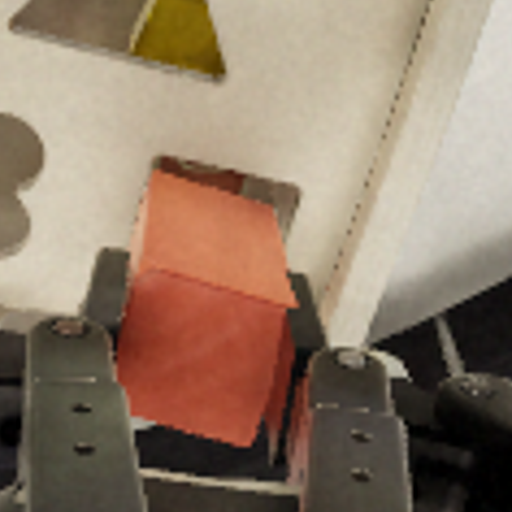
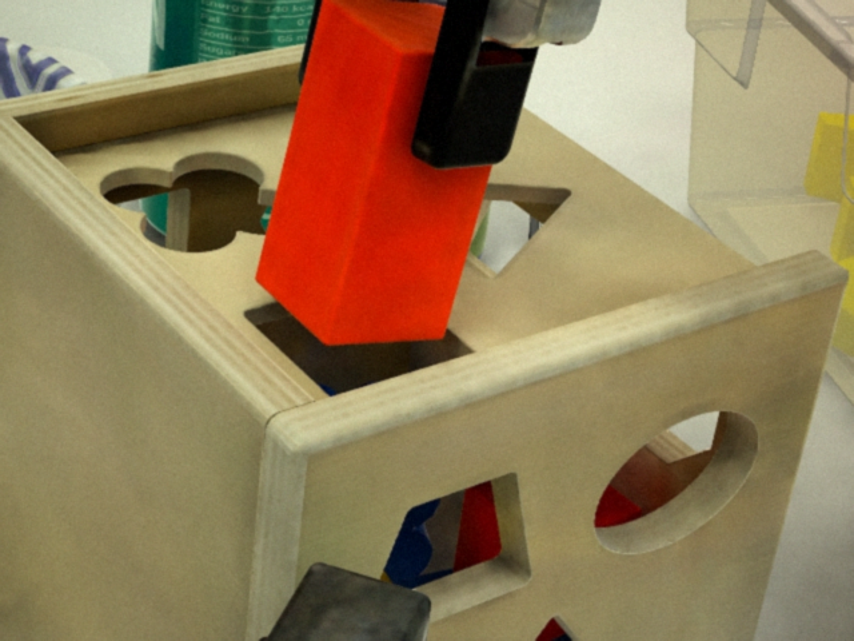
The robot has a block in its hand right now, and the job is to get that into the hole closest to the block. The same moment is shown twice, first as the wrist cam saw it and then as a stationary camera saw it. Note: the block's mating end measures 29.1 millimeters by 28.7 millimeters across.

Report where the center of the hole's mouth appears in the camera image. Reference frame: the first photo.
[209, 235]
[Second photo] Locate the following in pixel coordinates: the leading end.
[348, 310]
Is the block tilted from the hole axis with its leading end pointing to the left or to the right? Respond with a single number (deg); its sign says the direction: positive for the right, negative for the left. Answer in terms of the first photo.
-1
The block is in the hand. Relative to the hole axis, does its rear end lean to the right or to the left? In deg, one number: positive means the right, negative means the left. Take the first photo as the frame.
1
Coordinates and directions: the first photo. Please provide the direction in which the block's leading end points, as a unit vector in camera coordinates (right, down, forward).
[-0.01, -0.16, 0.99]
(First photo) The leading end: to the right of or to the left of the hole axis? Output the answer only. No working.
Left
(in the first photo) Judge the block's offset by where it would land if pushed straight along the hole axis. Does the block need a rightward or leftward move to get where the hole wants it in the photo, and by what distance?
Rightward, 4 mm
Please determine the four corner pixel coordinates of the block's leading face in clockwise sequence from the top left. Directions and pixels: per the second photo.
[251, 280], [369, 277], [445, 341], [324, 348]
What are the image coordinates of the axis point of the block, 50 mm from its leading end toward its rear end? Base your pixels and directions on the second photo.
[410, 76]
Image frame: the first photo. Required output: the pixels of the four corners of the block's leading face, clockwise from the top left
[152, 168], [274, 204], [234, 317], [116, 283]
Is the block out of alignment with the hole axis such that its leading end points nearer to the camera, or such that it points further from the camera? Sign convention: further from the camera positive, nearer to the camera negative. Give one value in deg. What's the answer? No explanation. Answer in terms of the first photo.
11
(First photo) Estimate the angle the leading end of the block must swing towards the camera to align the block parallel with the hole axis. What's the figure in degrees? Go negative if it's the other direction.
11
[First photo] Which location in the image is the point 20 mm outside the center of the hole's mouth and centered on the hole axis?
[210, 283]
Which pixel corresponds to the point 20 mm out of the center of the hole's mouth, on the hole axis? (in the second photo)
[369, 248]
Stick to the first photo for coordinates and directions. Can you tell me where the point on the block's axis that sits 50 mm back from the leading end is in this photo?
[197, 337]
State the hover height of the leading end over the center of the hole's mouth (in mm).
4 mm
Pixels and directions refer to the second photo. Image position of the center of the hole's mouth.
[360, 334]
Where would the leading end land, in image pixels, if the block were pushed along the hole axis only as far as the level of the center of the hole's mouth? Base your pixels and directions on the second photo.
[346, 327]
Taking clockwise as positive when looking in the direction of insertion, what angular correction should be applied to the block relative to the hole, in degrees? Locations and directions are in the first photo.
-3°
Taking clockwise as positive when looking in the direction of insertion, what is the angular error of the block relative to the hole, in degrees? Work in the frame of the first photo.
3°
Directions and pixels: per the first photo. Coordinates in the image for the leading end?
[194, 245]
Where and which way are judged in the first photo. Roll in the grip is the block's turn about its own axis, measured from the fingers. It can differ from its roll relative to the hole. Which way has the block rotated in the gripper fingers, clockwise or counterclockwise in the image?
Clockwise
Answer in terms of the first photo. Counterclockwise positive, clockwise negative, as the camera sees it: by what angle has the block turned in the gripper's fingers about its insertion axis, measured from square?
-10°
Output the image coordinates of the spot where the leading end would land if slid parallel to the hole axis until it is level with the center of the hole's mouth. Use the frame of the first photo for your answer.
[194, 236]
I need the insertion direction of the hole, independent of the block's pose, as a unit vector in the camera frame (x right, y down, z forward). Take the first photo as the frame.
[0.01, -0.36, 0.93]
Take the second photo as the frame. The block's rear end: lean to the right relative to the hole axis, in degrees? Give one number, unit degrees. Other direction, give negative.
8
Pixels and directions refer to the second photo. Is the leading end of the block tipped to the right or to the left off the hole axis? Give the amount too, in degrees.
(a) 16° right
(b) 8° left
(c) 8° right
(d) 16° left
b
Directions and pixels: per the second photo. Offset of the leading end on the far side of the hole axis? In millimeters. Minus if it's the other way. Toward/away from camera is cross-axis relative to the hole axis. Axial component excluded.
2
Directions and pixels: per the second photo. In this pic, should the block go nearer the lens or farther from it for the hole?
Nearer
